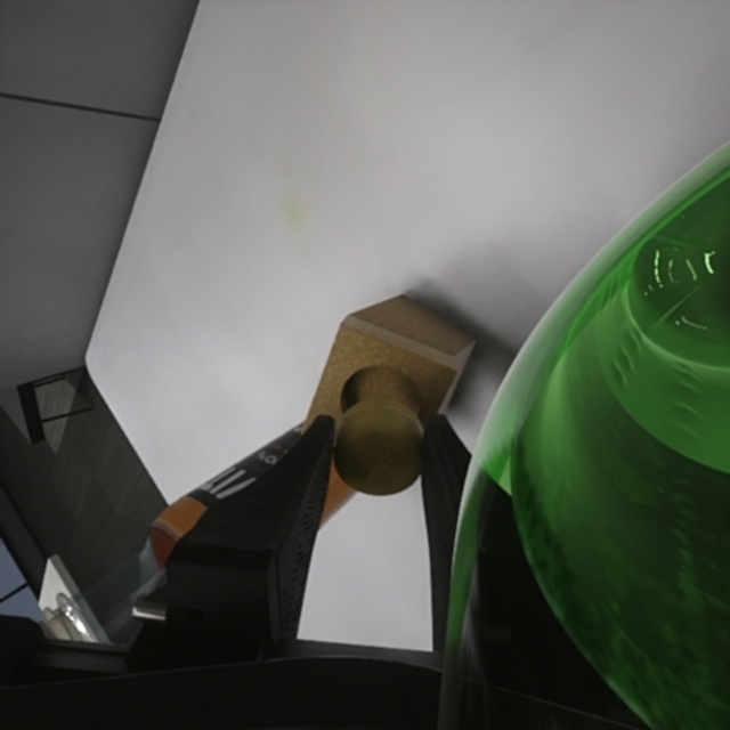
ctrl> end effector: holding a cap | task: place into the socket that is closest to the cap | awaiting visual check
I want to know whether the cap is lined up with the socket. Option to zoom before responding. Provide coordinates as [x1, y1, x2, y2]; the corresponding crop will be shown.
[290, 320, 470, 500]
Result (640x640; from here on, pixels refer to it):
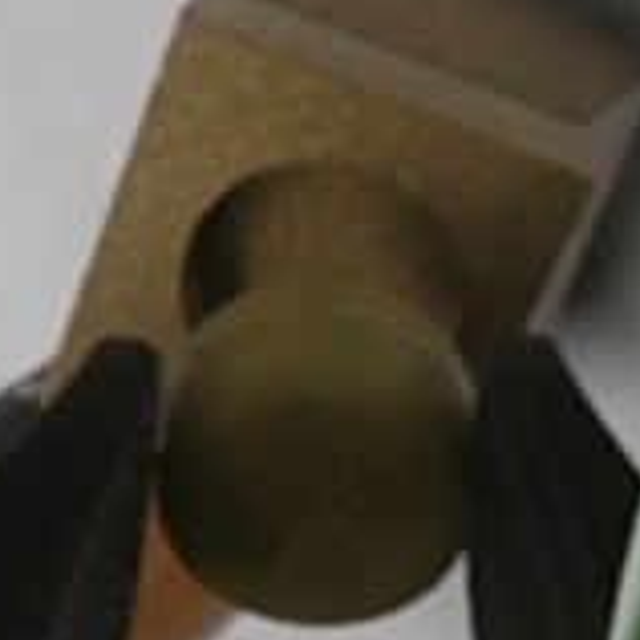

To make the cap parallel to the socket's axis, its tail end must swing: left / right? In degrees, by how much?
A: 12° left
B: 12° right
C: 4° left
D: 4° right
C

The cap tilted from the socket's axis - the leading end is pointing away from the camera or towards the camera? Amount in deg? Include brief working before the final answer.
If it were straight, the cap would be seen about 29° from end-on
It's seen about 38° from end-on
Its tail end leans 38 - 29 = 9° away from the camera, so its leading end points towards the camera
Answer: Towards, 9°
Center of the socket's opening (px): [319, 294]
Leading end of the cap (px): [319, 406]
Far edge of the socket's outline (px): [297, 419]
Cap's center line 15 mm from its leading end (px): [314, 506]
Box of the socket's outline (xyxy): [179, 159, 462, 421]
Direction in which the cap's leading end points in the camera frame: [0.07, -0.47, 0.88]
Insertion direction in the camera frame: [0.12, -0.32, 0.94]
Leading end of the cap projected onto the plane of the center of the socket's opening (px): [338, 296]
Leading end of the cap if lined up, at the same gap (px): [298, 404]
